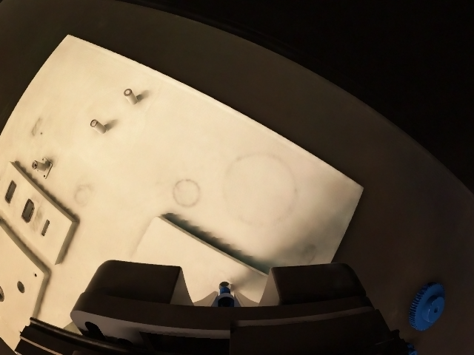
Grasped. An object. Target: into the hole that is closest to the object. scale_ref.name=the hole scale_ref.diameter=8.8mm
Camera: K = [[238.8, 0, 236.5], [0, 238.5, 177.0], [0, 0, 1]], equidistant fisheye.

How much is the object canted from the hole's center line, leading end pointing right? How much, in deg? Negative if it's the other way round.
0

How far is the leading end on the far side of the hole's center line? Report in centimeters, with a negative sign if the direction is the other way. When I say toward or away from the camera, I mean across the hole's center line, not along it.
+0.21

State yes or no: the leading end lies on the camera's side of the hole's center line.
no

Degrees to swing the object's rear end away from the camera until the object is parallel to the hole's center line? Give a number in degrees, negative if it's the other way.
-1

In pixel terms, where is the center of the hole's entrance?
(224, 286)

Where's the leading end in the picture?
(225, 291)

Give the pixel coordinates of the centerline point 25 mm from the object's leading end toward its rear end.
(226, 303)

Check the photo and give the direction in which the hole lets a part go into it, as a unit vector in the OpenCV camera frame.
[-0.08, 0.15, 0.99]

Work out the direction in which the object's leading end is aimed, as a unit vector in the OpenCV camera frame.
[-0.08, 0.13, 0.99]

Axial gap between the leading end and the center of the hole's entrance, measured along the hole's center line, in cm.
Hard to tell from this far: roughly 0.00 to 1.50 cm. A closer look would help.

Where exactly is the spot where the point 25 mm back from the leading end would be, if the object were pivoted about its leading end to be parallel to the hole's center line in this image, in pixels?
(226, 303)

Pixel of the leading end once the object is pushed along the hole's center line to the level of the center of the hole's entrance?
(224, 289)
